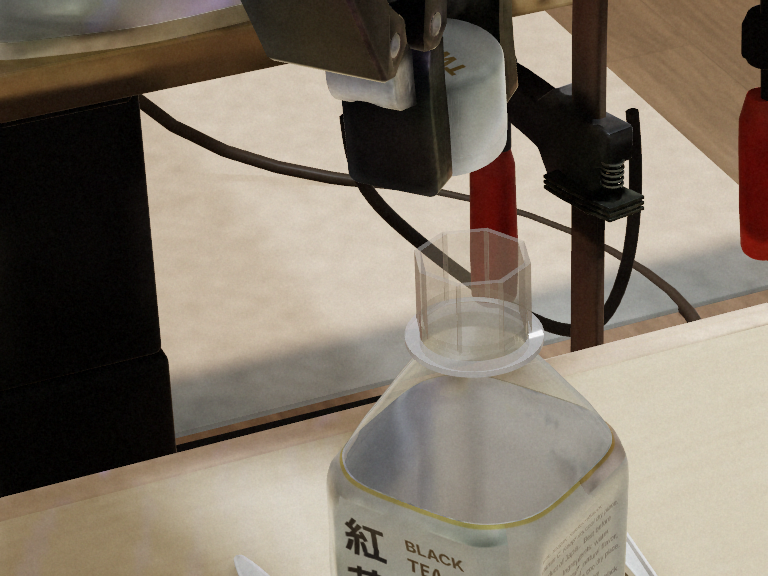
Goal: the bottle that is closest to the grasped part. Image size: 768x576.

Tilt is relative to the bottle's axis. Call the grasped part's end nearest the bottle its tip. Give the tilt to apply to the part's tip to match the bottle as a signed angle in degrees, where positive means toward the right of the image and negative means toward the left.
+2°
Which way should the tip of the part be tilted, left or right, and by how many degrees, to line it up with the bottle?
Right, 2 degrees
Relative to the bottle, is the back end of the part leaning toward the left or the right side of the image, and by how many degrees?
Toward the right side, 2 degrees
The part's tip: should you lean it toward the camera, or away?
toward
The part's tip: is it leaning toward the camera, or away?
away
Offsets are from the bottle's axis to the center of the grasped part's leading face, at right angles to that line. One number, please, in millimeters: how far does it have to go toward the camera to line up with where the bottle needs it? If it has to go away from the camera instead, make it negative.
+5.3 mm
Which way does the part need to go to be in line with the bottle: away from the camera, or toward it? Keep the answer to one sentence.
It needs to go toward the camera.
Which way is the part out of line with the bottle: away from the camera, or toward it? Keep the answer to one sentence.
It is out of line away from the camera.
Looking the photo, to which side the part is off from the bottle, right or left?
Left
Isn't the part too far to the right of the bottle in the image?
No
